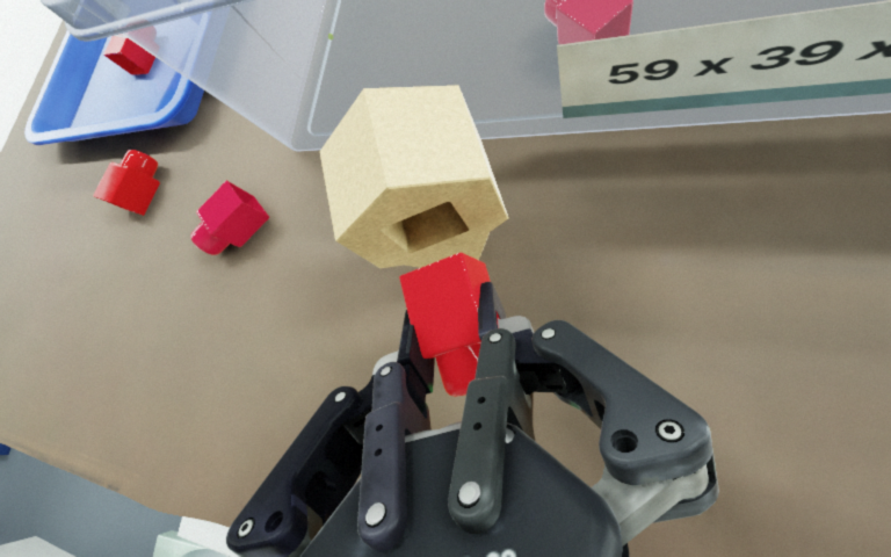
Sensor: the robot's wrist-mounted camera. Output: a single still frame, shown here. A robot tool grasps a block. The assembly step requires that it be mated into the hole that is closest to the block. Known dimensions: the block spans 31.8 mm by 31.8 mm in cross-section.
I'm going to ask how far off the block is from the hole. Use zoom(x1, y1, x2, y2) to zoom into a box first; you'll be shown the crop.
zoom(250, 100, 540, 390)
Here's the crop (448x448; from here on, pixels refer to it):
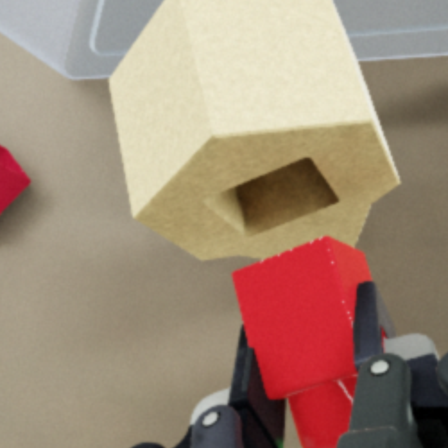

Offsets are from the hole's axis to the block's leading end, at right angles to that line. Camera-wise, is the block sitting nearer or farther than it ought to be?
nearer

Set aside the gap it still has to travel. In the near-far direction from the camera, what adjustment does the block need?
Move it farther from the camera.

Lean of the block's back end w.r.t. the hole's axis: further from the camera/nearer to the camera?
further

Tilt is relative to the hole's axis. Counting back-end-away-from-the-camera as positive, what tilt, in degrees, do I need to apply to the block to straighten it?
-7 degrees

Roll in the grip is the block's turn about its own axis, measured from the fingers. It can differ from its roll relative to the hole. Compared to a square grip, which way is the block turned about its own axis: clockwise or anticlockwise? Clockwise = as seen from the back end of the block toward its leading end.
anticlockwise

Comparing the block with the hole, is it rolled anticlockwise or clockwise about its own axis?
anticlockwise

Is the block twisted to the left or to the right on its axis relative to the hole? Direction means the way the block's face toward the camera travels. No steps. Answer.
left

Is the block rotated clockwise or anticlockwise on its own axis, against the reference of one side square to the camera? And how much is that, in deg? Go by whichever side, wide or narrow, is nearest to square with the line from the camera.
anticlockwise, 21°

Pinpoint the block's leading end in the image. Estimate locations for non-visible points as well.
(300, 262)

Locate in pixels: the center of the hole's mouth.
(275, 201)

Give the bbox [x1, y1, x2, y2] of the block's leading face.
[229, 234, 364, 284]

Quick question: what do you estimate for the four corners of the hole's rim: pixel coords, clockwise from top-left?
(200, 200), (309, 155), (340, 201), (247, 238)

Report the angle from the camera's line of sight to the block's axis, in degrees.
75°

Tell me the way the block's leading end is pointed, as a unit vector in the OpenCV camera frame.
[-0.25, -0.94, 0.24]

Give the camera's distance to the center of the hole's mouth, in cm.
20.2 cm

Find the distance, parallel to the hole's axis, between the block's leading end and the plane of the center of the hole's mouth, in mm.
23.5 mm

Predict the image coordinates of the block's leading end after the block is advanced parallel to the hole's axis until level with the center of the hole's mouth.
(281, 195)
